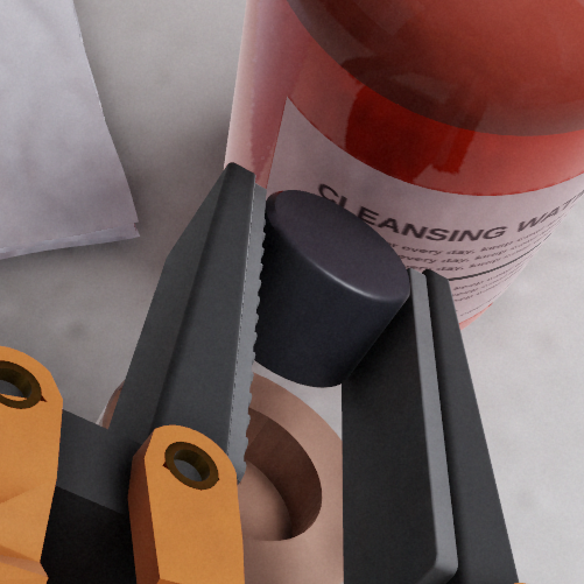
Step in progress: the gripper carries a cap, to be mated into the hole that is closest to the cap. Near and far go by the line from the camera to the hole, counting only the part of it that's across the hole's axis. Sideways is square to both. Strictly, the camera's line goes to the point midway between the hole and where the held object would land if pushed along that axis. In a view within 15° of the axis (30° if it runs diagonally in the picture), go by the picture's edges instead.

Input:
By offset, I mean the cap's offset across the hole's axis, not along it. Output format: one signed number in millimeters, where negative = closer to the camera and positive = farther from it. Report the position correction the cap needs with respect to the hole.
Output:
-1.5
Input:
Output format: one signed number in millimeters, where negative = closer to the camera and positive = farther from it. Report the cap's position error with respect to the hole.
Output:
1.5
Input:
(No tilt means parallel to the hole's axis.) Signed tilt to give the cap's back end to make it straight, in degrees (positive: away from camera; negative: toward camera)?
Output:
-8°
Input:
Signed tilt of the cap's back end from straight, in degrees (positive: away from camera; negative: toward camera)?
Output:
+8°
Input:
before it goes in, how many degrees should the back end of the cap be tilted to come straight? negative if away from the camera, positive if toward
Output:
+8°
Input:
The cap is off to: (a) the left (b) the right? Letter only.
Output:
a
